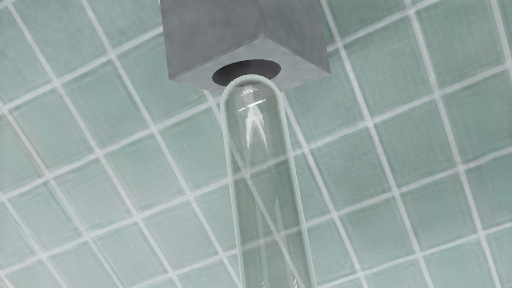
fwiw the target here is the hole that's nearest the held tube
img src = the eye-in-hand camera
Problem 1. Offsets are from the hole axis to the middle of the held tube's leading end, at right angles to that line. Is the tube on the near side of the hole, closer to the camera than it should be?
No
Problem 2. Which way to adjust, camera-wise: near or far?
Near.
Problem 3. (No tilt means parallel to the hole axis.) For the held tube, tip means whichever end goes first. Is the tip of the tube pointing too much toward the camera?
No
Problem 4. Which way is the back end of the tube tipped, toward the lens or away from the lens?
Toward the lens
